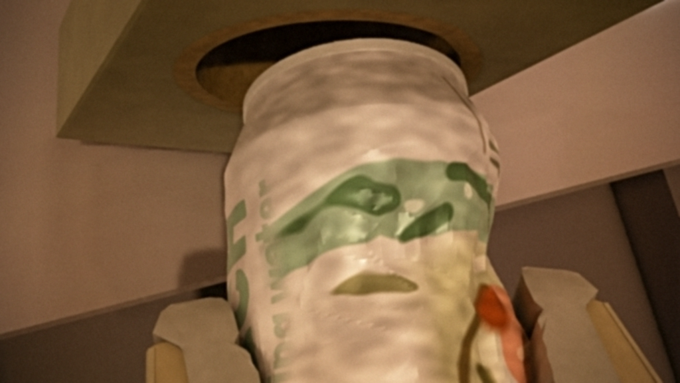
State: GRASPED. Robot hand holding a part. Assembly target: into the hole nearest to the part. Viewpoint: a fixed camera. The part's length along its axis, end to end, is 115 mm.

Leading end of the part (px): (354, 104)
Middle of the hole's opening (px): (330, 75)
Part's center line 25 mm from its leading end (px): (365, 196)
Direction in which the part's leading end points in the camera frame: [-0.09, -0.90, 0.42]
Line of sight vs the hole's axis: 70°
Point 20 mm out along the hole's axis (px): (333, 153)
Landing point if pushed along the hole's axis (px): (353, 73)
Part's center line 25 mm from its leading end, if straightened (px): (360, 204)

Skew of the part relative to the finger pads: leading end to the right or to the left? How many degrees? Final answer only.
3° right

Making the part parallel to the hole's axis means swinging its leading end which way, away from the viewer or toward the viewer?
Toward

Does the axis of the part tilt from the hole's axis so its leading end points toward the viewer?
No

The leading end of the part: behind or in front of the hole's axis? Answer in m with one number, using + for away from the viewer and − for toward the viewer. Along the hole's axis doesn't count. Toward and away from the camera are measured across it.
-0.0007

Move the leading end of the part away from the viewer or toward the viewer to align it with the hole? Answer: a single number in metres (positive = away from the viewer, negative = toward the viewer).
+0.0007
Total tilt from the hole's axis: 14°
